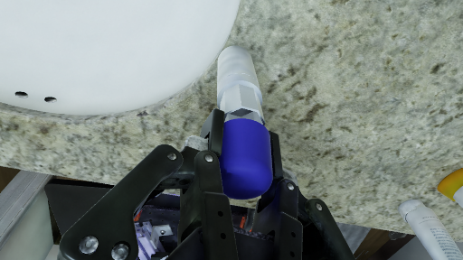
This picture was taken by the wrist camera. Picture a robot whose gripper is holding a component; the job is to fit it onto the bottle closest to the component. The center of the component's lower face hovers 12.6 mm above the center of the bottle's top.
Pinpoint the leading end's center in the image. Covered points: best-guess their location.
[241, 139]
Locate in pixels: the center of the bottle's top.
[242, 125]
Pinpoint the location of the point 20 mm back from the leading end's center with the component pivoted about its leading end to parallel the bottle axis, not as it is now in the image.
[243, 159]
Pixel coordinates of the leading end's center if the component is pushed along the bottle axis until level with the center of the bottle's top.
[240, 127]
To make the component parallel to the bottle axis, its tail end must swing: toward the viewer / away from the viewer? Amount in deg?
10 degrees toward
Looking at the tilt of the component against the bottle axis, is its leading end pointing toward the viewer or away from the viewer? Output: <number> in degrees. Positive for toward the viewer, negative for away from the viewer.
10
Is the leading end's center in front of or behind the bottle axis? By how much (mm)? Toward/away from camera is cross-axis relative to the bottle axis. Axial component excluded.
1.7 mm behind
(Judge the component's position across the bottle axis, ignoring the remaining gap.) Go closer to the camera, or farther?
Closer.
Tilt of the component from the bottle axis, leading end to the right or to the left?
Right
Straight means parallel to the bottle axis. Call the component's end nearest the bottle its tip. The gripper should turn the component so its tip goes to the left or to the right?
So the tip goes to the left.
